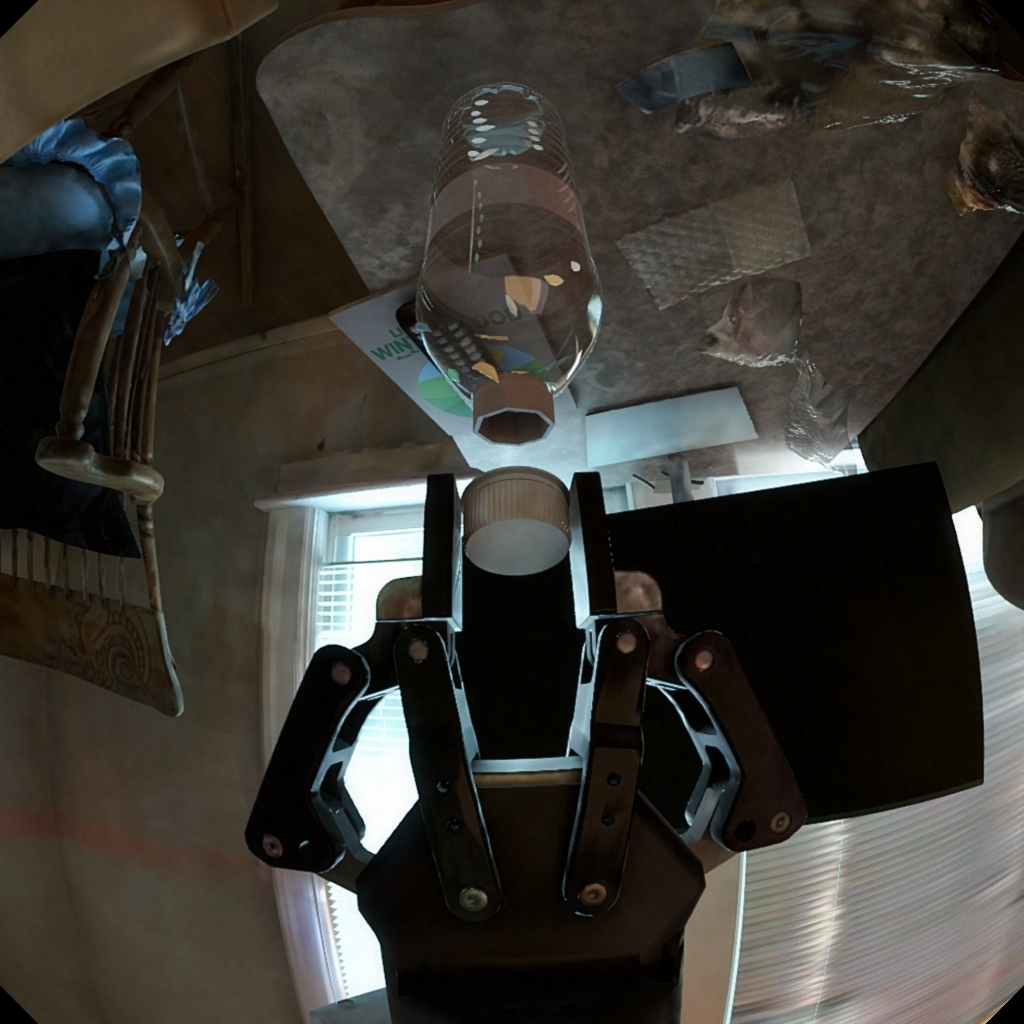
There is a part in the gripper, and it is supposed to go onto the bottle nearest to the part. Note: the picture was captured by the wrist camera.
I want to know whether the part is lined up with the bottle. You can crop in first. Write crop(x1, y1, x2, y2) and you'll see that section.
crop(400, 360, 640, 600)
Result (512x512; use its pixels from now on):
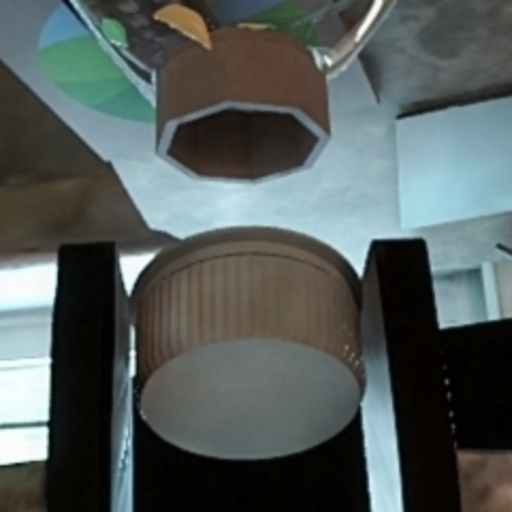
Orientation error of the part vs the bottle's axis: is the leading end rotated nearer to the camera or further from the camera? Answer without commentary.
Further
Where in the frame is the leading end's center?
(246, 303)
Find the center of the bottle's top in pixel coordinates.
(242, 146)
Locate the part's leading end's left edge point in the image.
(129, 308)
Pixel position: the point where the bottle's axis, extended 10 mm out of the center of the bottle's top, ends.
(244, 211)
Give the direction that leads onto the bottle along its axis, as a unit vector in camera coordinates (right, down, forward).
[-0.03, -0.95, 0.32]
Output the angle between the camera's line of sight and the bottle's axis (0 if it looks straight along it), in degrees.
61 degrees
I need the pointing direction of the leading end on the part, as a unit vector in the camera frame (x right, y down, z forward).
[-0.03, -0.79, 0.61]
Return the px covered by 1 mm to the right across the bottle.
7.2
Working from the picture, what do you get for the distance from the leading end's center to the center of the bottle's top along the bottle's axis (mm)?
23 mm
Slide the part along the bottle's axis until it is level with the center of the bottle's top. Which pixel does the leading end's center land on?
(241, 148)
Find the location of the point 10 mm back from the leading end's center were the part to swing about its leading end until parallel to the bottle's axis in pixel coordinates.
(248, 377)
